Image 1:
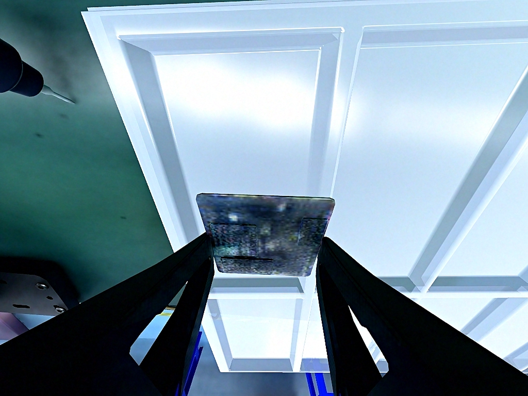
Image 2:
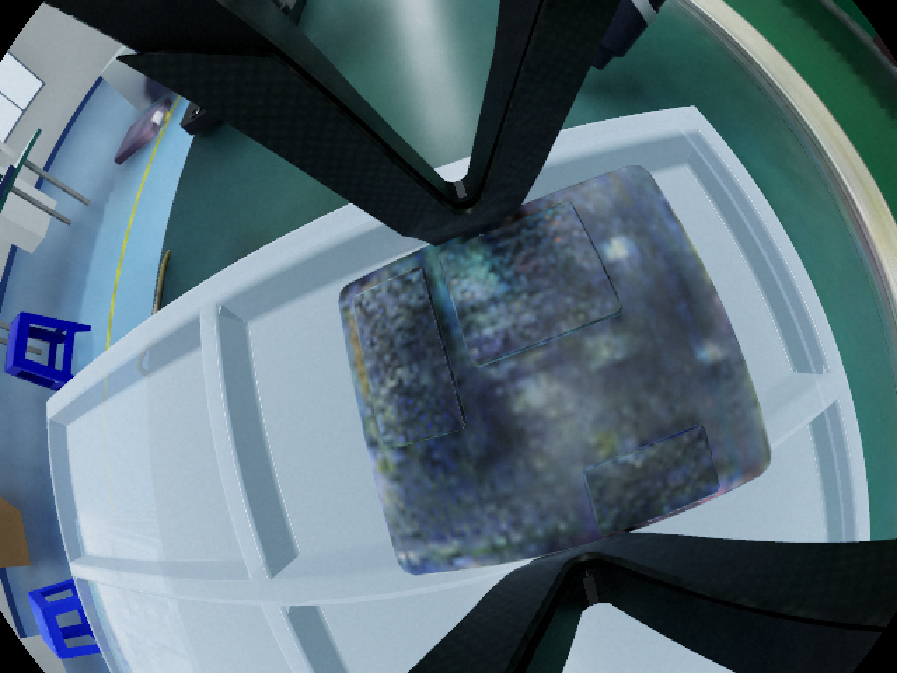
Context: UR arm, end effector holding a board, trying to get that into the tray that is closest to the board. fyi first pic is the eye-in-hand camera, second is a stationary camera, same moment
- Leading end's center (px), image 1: (264, 242)
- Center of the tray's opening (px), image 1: (246, 213)
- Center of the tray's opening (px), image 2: (520, 336)
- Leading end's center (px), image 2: (537, 371)
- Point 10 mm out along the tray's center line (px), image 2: (521, 324)
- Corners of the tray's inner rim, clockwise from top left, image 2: (213, 304), (698, 129), (831, 373), (269, 581)
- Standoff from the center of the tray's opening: 24.0 mm
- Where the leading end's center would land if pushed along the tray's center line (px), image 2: (530, 386)
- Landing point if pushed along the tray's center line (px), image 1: (264, 215)

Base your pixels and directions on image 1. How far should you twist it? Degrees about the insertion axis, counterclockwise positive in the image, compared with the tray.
+2

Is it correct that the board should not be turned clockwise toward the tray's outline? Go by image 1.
Yes

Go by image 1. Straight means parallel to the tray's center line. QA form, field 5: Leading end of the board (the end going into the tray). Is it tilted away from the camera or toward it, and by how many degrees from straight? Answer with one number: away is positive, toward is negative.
-10°

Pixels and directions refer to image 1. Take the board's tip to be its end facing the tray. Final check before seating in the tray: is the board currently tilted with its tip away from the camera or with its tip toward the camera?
It is tilted with its tip 10° toward the camera.

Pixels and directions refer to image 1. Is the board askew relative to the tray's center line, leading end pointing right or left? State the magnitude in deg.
Right, 1 degree

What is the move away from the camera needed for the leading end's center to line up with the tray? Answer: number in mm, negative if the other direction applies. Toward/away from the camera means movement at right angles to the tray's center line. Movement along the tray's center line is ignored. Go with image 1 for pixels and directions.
-0.6

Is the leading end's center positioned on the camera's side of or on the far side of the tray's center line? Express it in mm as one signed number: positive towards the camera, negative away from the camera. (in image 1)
-0.6

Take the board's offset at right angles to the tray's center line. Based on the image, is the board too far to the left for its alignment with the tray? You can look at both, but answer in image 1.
No

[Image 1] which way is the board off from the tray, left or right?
right

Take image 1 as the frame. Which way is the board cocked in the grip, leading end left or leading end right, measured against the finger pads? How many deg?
Can't tell exactly from this view: somewhere between 20 degrees left and 27 degrees right. A closer look or another angle would help.
